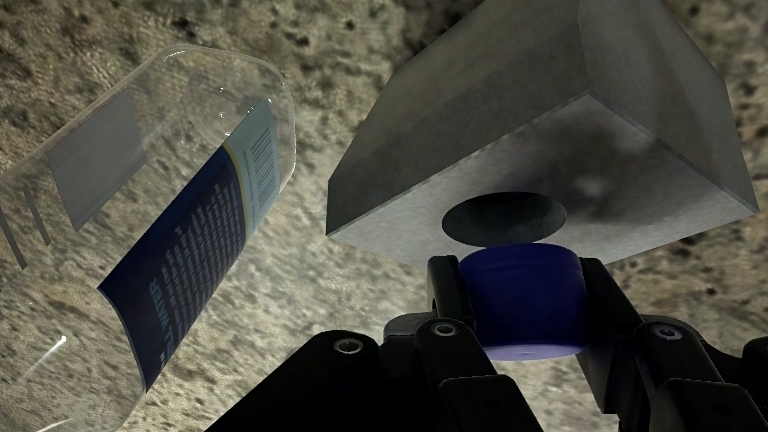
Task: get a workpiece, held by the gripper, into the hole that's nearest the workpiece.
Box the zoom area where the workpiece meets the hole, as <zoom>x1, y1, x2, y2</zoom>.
<zoom>370, 110, 640, 380</zoom>
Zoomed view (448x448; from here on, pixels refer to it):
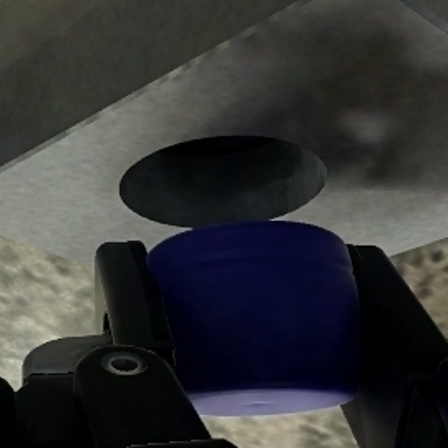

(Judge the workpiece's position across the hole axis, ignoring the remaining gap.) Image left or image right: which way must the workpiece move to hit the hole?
Image left

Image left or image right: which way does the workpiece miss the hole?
Image right

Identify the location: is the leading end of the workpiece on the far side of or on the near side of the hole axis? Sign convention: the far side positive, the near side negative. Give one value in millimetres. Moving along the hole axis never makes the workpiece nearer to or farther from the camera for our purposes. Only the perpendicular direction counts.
-0.7

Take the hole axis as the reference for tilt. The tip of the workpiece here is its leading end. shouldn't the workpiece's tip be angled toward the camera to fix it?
no

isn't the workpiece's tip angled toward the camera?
yes

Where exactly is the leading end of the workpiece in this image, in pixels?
[242, 248]

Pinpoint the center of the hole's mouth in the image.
[221, 186]

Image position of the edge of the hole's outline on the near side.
[215, 136]

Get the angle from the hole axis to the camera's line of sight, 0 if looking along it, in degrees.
63°

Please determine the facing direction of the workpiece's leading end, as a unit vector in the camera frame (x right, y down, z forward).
[-0.02, -0.93, 0.35]

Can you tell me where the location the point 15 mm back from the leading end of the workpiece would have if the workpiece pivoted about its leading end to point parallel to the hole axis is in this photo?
[252, 343]

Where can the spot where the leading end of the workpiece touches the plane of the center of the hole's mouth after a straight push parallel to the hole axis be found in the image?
[236, 182]

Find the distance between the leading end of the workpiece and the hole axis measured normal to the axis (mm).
2.5 mm
